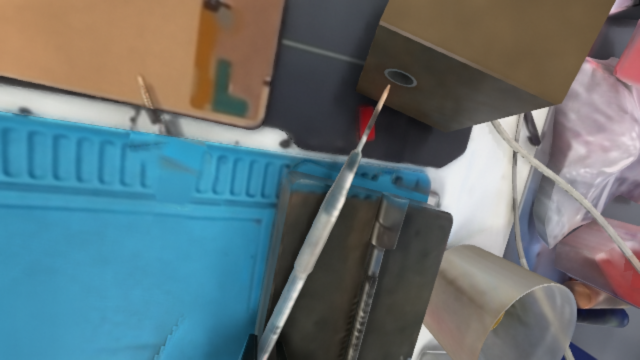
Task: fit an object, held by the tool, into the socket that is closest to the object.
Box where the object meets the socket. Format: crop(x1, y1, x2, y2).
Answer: crop(330, 40, 460, 170)
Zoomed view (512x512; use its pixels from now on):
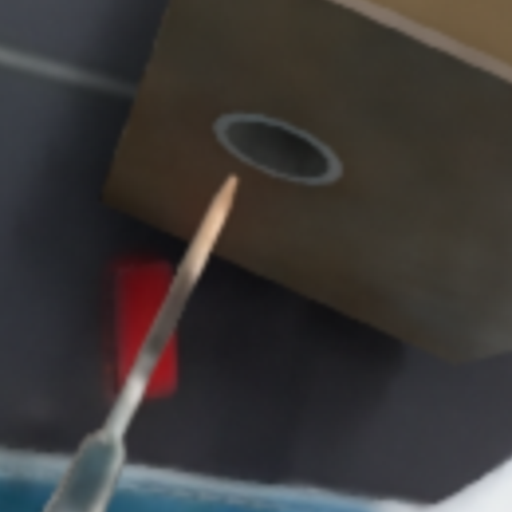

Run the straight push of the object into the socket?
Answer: No. Swing the object's tail end 4.3° nearer to the camera, pivoting on its leading end. Shift the object 2.3 mm to the right and 4.0 mm further from the camera. Then push it straight in.

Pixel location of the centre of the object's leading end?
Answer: (234, 176)

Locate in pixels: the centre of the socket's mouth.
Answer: (276, 149)

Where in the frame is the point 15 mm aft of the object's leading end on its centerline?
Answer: (155, 342)

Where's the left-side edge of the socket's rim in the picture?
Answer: (225, 128)

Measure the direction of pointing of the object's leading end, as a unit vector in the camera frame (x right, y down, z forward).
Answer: [0.41, -0.90, -0.15]

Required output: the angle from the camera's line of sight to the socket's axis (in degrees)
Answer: 69.2°

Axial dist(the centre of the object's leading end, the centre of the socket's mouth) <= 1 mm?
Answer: no

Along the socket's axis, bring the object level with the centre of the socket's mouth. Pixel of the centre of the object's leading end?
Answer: (259, 122)
